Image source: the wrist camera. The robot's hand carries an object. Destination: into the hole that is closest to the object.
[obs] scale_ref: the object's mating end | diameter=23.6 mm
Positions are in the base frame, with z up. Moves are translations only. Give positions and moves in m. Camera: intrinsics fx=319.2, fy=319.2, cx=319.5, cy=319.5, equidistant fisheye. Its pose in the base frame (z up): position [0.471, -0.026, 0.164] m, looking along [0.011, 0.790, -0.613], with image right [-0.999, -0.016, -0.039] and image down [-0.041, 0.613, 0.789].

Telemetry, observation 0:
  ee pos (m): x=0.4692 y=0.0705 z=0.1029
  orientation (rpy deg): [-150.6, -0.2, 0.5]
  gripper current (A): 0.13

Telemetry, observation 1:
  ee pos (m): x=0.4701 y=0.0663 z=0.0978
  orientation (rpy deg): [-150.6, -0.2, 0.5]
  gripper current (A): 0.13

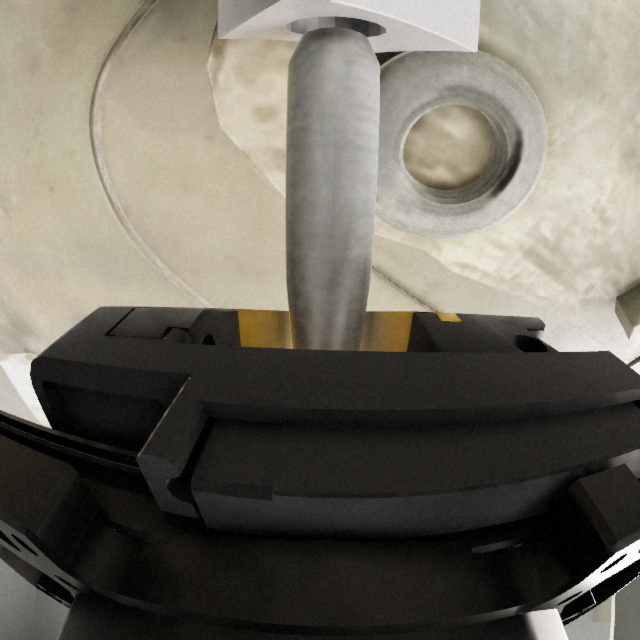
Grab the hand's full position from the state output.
x=0.4701 y=0.0663 z=0.0978
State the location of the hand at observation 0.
x=0.4692 y=0.0705 z=0.1029
